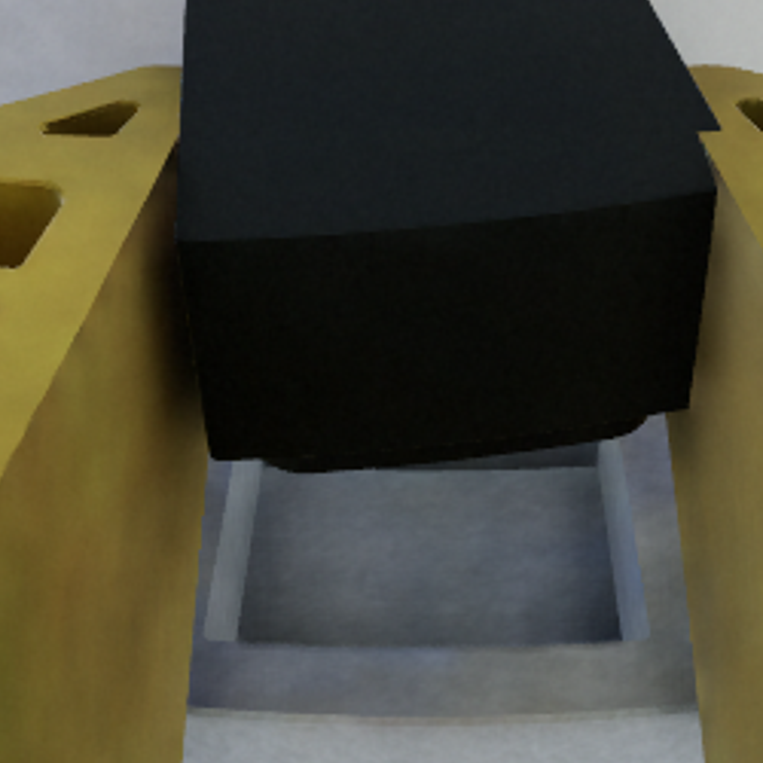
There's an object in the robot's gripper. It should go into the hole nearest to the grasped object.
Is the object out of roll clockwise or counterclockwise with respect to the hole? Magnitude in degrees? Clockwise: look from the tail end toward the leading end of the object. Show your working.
Across its leading end, its midline runs from [249, 342] to [612, 306]
Matched to the hole, that would run from [250, 325] to [617, 323]
So it's rolled about 8° counterclockwise
Answer: counterclockwise, 8°
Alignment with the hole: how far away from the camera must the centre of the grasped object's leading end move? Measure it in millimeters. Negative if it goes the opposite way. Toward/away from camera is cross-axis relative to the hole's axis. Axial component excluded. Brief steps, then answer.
Leading end at [433, 329], hole at [427, 496]
Gap along the axis ≈ 21.5 mm
Pushed straight in, it lands at [435, 512]
Its miss has a component of 16.2 px towards the camera
Scale that way ≈ 8.54 px/mm
Offset = 16.2 / 8.54 = 1.9 mm
Answer: 1.9
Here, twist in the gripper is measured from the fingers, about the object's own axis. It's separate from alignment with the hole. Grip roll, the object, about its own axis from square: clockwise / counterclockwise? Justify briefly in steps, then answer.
Across its leading end, its midline runs from [249, 342] to [612, 306]
Square in the fingers, that would run from [250, 325] to [617, 323]
So it's rolled about 8° counterclockwise
Answer: counterclockwise
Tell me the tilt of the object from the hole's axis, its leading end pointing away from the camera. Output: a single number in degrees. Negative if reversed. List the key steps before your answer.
If it were straight, the object would be seen about 49° from end-on
It's seen about 45° from end-on
Its tail end leans 49 - 45 = 4° towards the camera, so its leading end points away from the camera
Answer: 4
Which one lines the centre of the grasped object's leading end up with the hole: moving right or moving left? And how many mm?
left, 0.7 mm
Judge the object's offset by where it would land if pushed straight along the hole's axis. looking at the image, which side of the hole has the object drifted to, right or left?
right
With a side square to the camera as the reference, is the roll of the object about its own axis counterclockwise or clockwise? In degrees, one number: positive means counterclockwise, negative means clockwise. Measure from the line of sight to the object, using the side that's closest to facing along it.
8
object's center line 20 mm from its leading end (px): [432, 117]
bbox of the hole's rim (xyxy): [202, 364, 651, 639]
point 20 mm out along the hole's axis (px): [424, 327]
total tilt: 4°
